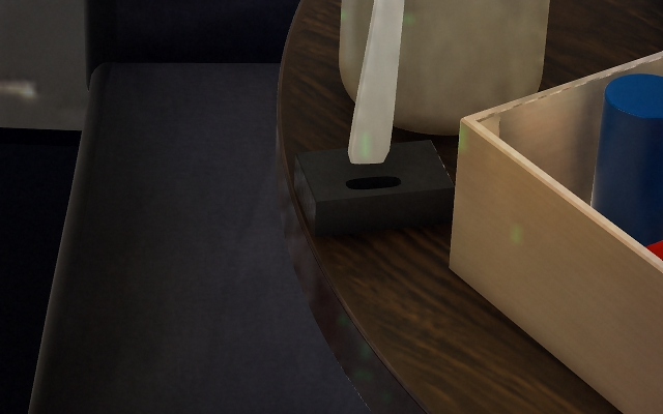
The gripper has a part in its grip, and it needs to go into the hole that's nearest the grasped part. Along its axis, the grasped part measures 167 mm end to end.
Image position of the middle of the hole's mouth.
(373, 182)
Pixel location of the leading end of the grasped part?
(367, 161)
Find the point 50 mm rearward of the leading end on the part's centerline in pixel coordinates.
(383, 38)
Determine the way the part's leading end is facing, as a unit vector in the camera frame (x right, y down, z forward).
[-0.10, 0.82, 0.57]
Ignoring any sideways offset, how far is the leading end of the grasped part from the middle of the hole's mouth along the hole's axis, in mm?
9 mm
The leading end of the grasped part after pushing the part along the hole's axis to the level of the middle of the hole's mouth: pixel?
(366, 183)
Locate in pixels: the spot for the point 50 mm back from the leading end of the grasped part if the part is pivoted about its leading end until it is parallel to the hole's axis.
(373, 37)
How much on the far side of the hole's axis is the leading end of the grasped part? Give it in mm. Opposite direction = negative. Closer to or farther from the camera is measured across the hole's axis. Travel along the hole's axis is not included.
-1
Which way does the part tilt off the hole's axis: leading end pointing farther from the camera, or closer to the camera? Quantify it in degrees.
farther, 1°
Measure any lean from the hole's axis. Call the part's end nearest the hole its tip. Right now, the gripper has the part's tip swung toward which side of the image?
Left
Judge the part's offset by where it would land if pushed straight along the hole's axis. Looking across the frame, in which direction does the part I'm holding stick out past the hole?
To the left.
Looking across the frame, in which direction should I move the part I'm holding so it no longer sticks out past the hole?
To the right.
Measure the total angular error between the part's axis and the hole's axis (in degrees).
4°
